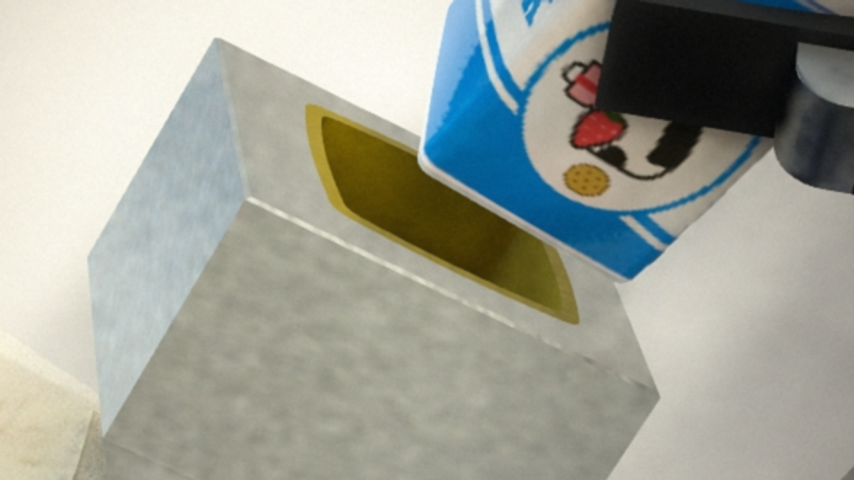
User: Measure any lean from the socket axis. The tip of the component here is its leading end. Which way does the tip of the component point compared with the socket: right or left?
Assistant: Left
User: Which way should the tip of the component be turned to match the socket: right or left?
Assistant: Right
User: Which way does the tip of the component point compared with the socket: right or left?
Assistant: Left
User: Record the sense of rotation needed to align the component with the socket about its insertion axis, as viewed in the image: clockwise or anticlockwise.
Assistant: anticlockwise
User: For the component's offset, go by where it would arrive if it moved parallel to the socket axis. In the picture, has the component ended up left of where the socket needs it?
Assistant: No
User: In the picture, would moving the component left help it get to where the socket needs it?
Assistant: Yes
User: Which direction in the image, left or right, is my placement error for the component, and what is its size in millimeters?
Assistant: Right, 7 mm
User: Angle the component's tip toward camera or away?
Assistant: toward
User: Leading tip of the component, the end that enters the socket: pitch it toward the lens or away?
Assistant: Toward the lens
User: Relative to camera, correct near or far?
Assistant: Far
